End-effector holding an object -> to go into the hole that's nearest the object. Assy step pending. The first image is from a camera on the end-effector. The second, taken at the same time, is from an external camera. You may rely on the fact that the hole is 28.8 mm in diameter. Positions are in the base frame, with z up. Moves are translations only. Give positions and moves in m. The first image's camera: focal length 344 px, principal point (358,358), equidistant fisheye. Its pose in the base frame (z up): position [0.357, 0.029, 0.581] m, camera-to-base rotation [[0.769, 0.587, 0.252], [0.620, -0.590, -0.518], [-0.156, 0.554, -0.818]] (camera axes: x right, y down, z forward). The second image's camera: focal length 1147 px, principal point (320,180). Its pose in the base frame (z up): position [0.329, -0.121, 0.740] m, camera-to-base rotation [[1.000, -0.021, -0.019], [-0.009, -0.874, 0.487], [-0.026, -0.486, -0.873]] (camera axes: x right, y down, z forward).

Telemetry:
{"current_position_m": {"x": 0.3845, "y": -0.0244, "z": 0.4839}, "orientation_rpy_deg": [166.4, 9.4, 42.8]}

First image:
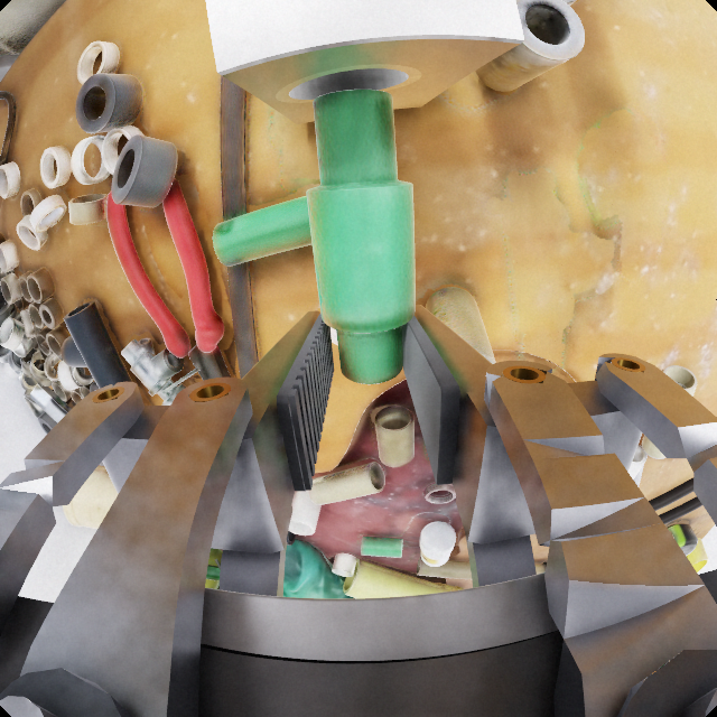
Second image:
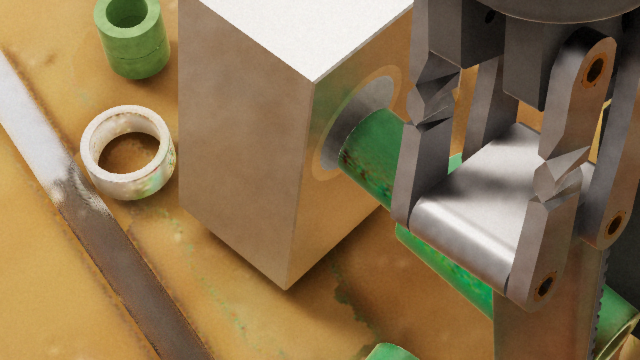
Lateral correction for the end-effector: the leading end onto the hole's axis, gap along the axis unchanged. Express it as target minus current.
{"x": 0.0002, "y": 0.0002, "z": 0.0043}
